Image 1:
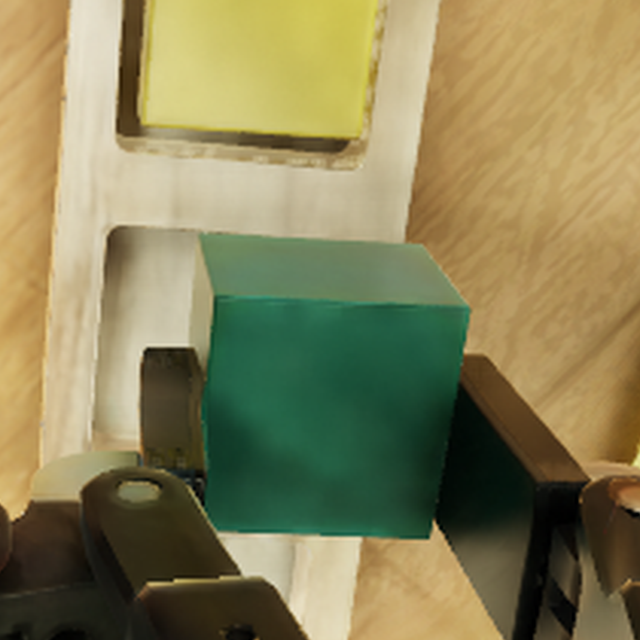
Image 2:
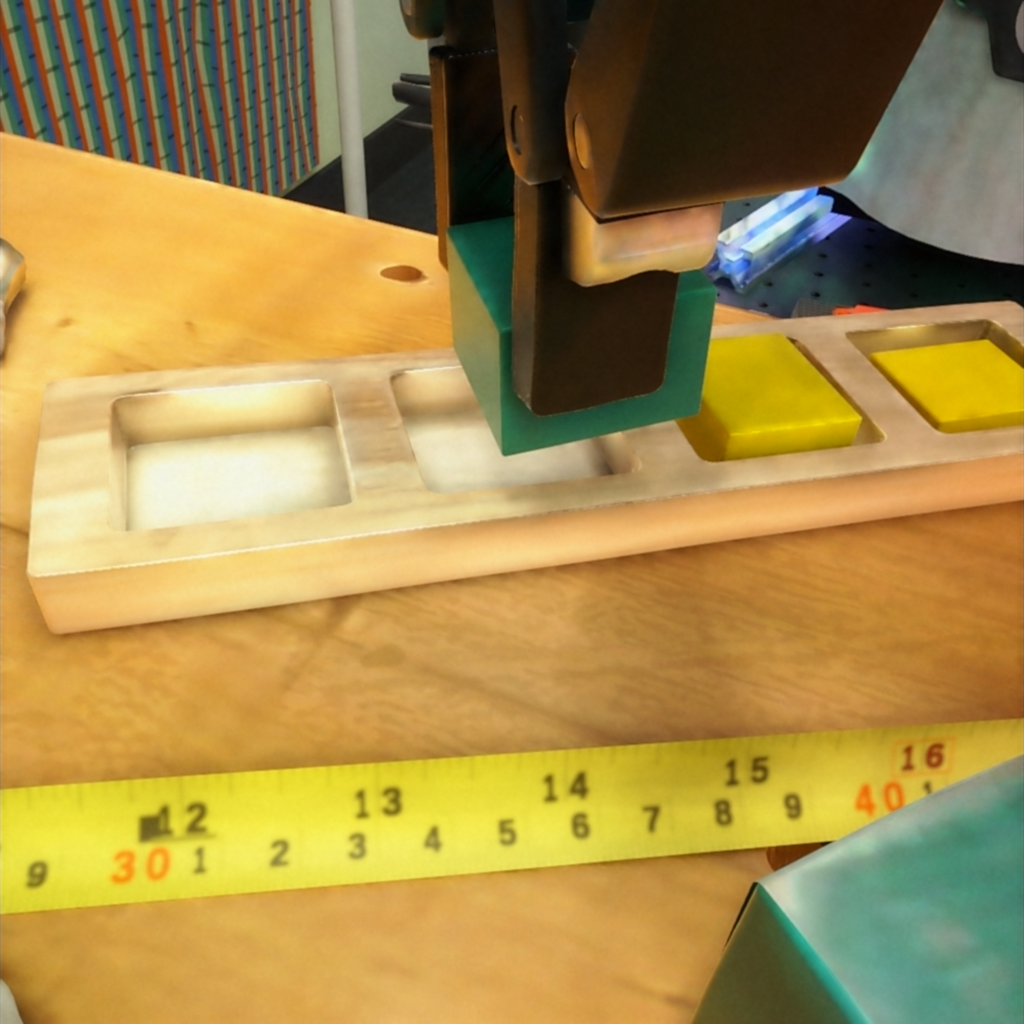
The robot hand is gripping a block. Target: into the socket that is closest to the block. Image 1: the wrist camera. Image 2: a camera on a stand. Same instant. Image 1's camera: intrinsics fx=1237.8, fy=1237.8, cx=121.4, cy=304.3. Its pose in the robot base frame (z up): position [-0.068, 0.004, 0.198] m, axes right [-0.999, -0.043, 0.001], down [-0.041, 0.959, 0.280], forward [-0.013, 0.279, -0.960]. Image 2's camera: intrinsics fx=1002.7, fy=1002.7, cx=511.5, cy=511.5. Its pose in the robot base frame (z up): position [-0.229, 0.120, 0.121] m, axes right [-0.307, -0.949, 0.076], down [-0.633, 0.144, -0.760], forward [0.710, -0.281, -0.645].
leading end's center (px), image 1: (297, 347)
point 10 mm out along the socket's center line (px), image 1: (222, 377)
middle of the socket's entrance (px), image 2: (510, 420)
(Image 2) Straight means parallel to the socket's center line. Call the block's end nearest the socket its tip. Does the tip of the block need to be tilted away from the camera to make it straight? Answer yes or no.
no
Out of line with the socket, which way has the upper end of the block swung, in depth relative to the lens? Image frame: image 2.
Toward the lens
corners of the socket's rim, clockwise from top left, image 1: (106, 223), (355, 243), (321, 480), (86, 462)
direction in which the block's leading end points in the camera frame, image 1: [-0.03, -0.38, 0.92]
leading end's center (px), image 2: (571, 380)
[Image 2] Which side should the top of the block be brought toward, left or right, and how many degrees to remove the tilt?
Right, 5.1°
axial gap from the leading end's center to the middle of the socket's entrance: 14 mm
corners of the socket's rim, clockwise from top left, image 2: (387, 373), (578, 357), (646, 471), (427, 496)
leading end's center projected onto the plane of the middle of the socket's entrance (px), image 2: (561, 447)
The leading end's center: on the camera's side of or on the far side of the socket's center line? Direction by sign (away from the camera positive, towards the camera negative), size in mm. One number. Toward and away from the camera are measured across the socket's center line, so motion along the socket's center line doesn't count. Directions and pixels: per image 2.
-7
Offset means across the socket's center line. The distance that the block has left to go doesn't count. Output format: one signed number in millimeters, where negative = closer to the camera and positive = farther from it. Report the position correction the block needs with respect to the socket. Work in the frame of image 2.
7
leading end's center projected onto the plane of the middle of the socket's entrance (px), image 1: (284, 318)
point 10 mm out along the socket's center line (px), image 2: (514, 374)
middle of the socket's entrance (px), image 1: (217, 355)
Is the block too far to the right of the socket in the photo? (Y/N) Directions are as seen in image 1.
Y
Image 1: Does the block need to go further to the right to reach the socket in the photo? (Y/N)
N
